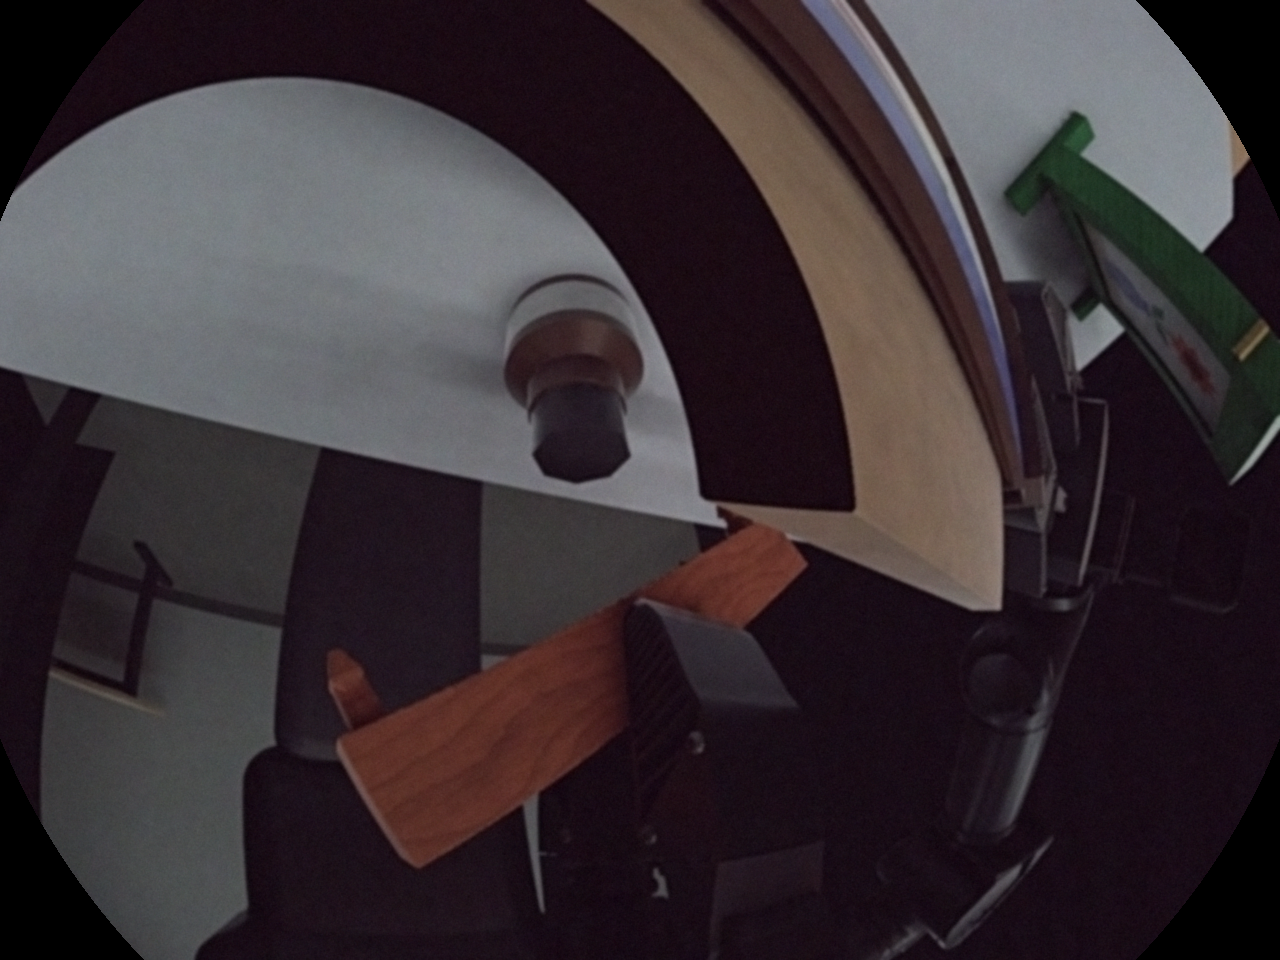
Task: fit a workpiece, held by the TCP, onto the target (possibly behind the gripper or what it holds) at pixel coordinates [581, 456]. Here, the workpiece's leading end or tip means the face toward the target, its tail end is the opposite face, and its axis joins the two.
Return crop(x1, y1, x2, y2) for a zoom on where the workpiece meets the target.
crop(110, 100, 850, 840)
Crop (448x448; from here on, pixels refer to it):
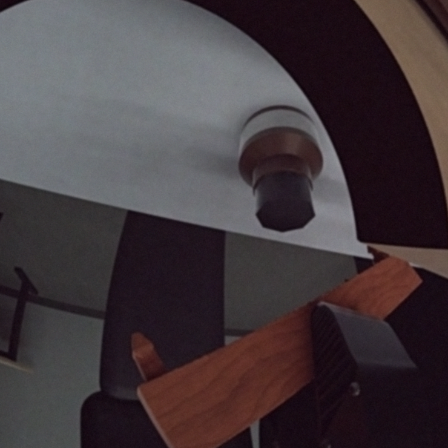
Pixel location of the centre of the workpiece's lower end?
(290, 274)
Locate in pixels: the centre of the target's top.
(285, 215)
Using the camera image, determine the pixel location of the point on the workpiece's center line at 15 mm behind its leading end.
(308, 302)
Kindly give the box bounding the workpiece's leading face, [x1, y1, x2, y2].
[131, 238, 372, 337]
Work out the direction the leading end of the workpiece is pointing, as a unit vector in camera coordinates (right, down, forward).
[-0.56, -0.79, 0.27]
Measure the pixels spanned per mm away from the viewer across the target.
1.1
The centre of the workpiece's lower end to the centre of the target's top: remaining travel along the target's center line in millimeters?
35 mm
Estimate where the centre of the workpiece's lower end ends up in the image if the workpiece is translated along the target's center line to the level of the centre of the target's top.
(284, 211)
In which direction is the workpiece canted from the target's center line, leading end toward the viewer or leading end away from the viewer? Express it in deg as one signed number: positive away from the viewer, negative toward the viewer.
-12
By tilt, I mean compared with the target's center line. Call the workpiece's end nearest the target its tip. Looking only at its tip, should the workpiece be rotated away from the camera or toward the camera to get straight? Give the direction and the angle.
Away from the camera, 12°
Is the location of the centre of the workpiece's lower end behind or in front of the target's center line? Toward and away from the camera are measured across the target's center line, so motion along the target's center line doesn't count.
In front
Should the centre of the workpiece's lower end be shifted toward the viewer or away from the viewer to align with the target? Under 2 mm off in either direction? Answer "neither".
Away
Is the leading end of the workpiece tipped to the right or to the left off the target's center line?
Left
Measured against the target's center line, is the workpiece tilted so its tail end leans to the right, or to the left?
Right
